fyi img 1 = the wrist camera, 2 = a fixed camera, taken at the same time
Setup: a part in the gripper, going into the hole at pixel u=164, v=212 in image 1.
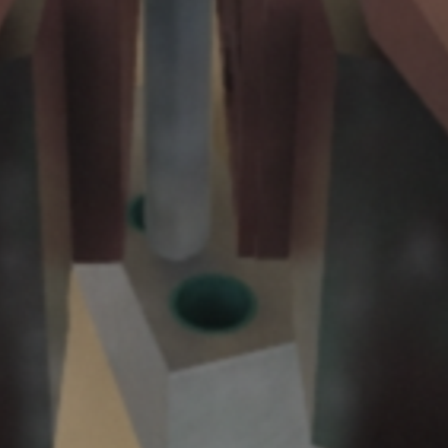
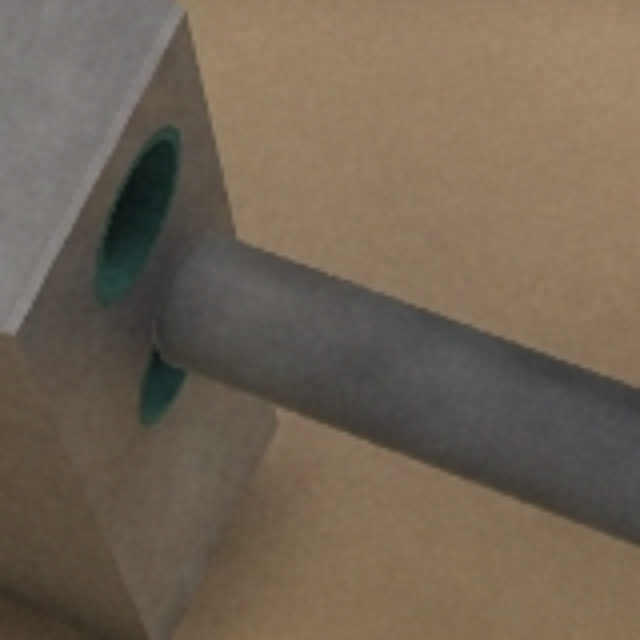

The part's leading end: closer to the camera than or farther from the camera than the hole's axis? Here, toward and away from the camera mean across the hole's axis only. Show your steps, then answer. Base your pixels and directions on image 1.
Image 1: leading end at (177, 243), hole at (164, 212)
Image 2: leading end at (176, 292), hole at (177, 347)
Let g be the gap along the axis, d the offset away from image 1's camera, and s the offset to the right in image 1
s ≈ 1.6 mm
In image 1 it looks -3.6 mm out along the axis: 0.81 g + 0.59 d = -3.6
In image 2 it looks -2.8 mm across the axis (down is positive): 0.6 d + 0.8 s = -2.8
Solving: g = 0.5 mm, d = -6.8 mm
So: Closer

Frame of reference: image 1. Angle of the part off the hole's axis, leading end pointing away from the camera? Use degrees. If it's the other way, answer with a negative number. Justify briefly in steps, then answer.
Leading end at (177, 243)
20 mm back along its center line: (177, 97)
If it were straight, that would be at (179, 98)
The difference has a component of 0.5 px farther from the camera
At about 4.53 px/mm, that's 0.5 / 4.53 = 0.1 mm
Its tail end leans asin(0.1 / 20) = 0° that way
So: 0

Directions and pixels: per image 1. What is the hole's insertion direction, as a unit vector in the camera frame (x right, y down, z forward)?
[-0.02, 0.92, 0.39]

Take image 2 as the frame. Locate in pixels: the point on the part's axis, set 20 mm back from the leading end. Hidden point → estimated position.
(518, 422)

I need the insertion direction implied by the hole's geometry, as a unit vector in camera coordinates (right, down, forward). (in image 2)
[-0.86, -0.38, 0.35]

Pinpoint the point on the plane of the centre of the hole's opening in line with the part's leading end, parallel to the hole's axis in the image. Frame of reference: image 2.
(168, 289)

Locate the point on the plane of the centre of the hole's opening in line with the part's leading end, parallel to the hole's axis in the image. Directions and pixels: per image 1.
(177, 246)

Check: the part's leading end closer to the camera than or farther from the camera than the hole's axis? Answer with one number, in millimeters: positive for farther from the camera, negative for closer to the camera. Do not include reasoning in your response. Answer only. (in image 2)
-6.3

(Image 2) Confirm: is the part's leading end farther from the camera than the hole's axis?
No
